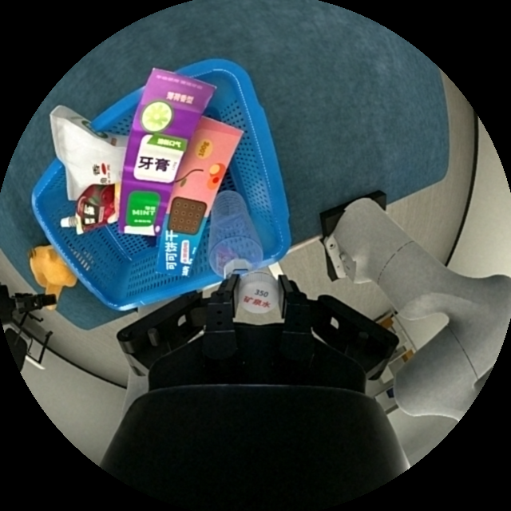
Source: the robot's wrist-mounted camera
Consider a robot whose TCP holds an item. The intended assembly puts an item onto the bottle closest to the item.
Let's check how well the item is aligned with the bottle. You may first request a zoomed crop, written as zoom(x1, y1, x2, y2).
zoom(190, 200, 300, 310)
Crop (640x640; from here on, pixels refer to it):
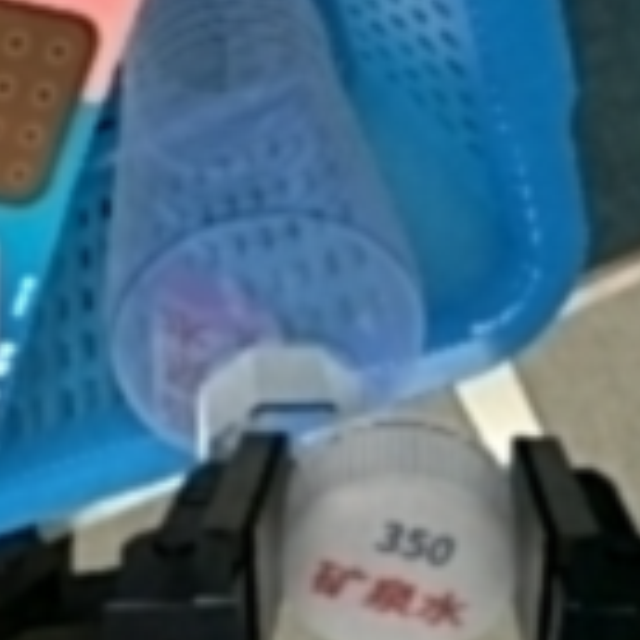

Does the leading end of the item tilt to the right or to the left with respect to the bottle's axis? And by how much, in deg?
right, 10°

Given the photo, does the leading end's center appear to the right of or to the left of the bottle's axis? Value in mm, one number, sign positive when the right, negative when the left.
14.7

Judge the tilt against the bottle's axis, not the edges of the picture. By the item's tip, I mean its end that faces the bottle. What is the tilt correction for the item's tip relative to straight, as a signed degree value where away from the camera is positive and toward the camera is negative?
-13°
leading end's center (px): (399, 505)
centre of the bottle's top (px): (289, 465)
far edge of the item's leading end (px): (411, 589)
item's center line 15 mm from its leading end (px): (399, 570)
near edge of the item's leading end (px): (385, 410)
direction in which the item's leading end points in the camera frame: [0.01, -0.44, 0.90]
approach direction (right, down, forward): [-0.19, -0.60, 0.78]
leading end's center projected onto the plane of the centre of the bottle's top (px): (384, 451)
